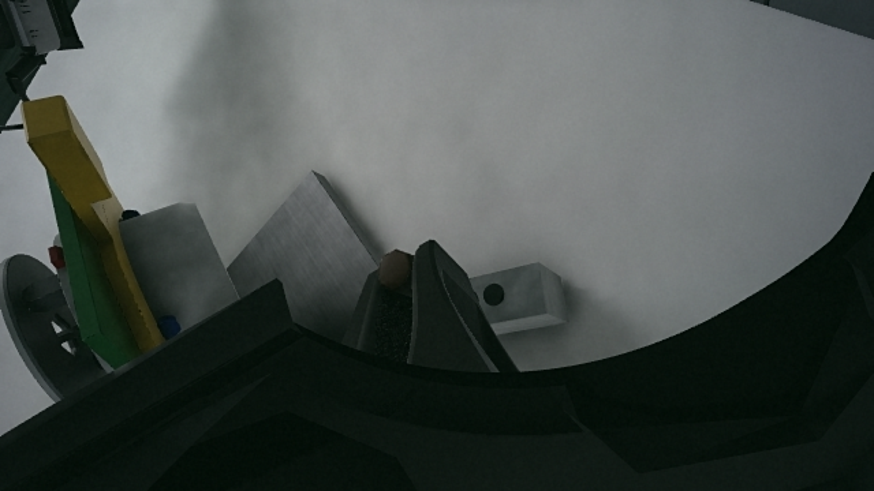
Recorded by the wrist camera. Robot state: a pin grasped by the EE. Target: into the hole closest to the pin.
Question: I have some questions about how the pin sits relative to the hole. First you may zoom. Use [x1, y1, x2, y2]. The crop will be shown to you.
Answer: [410, 240, 550, 380]
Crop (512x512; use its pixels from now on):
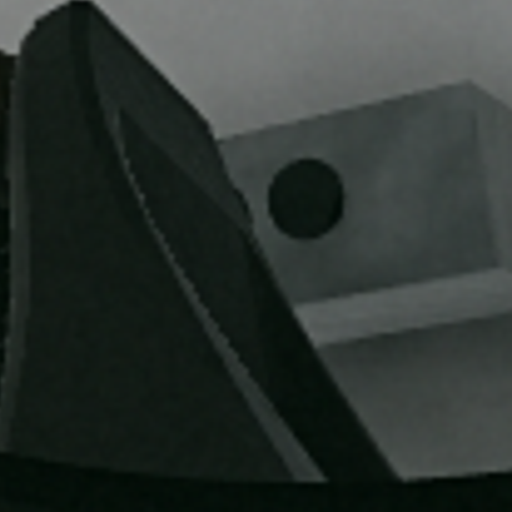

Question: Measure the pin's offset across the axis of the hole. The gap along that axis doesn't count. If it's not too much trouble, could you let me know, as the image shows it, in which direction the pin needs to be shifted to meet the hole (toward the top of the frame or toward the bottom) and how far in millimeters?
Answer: Toward the top of the frame, 4.5 mm

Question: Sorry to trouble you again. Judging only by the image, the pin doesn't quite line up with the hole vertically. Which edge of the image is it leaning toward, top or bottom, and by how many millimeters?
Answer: Bottom, 4.5 mm

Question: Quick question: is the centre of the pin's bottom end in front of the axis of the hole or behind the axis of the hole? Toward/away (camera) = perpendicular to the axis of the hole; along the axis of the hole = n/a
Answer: Behind

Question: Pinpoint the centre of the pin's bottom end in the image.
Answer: (244, 220)

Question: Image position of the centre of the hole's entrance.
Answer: (305, 199)

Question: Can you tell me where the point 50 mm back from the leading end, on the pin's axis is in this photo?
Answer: (4, 130)

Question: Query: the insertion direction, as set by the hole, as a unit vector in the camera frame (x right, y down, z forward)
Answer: [0.48, 0.23, 0.84]

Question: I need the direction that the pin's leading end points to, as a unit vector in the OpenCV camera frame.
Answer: [0.48, 0.25, 0.84]

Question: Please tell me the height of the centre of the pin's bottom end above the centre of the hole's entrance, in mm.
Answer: 7.8 mm

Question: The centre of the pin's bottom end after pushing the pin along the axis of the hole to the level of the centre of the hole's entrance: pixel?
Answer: (273, 229)
